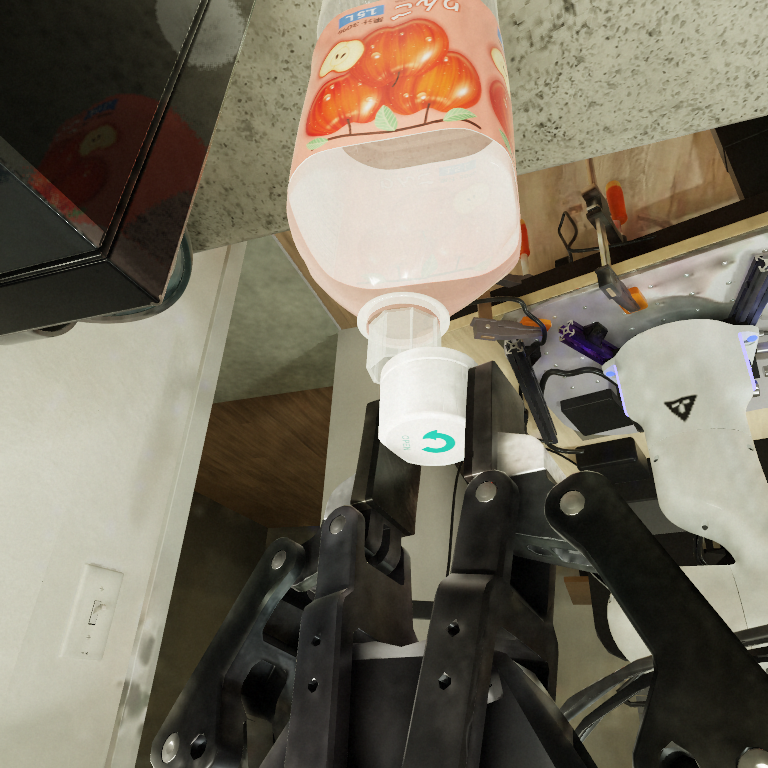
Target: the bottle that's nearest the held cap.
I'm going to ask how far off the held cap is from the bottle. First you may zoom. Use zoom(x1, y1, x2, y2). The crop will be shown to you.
zoom(290, 270, 530, 510)
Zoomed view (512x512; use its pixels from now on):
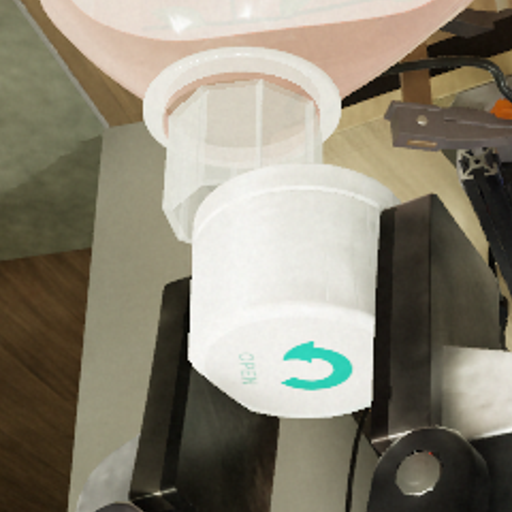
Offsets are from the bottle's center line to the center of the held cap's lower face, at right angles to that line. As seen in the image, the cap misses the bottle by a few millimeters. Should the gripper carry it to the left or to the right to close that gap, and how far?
To the left, 8 mm
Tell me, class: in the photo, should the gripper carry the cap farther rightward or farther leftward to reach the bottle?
It should carry it farther leftward.
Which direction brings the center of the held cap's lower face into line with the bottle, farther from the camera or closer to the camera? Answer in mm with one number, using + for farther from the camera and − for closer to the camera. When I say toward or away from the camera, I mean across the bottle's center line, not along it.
11
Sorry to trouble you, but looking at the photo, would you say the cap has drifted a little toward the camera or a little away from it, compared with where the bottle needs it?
toward
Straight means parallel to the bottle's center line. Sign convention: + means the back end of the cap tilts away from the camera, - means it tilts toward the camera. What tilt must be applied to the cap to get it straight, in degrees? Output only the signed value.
+7
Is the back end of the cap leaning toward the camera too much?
Yes
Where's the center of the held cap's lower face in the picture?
(300, 230)
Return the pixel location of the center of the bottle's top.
(244, 218)
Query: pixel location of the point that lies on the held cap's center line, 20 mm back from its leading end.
(298, 349)
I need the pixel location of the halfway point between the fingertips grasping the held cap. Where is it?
(327, 275)
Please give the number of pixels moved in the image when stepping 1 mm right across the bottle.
6.4
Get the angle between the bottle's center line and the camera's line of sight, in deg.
59 degrees
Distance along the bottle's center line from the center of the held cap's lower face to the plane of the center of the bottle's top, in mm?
8 mm
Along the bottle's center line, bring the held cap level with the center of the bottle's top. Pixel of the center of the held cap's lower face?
(300, 182)
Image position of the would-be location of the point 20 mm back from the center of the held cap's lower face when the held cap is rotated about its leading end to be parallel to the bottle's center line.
(299, 358)
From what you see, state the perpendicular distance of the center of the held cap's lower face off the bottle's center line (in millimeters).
14 mm
